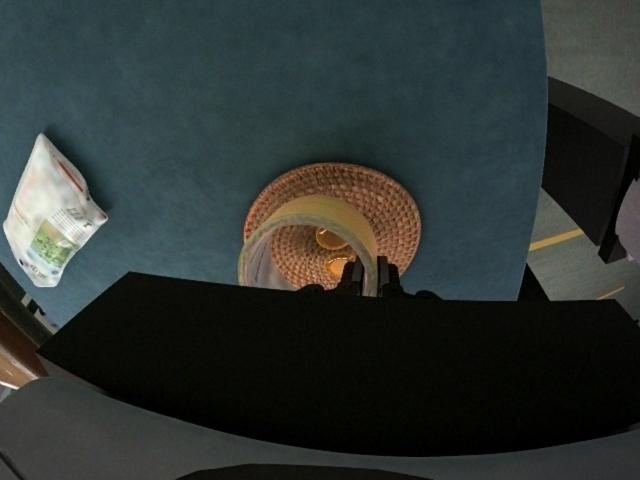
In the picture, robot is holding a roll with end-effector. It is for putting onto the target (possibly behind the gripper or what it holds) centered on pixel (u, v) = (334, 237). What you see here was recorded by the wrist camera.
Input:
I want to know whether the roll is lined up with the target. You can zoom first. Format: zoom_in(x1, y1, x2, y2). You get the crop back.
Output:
zoom_in(230, 180, 440, 390)
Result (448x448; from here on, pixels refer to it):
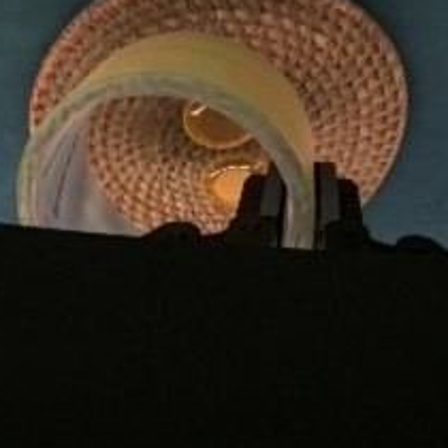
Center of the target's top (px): [222, 123]
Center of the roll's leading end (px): [189, 152]
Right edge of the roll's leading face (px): [313, 156]
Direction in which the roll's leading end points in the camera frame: [0.16, -0.35, 0.92]
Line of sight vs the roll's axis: 25°
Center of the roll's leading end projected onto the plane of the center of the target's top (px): [189, 117]

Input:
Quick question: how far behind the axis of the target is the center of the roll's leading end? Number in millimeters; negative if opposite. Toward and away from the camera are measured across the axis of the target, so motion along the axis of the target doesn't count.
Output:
-3.6

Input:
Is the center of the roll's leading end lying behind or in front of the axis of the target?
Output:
In front

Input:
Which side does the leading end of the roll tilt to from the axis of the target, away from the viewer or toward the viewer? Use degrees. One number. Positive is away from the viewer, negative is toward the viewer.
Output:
18

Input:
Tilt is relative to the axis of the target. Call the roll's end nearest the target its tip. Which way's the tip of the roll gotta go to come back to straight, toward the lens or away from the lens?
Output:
Toward

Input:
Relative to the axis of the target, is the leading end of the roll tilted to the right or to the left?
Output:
Right

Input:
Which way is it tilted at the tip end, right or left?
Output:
right
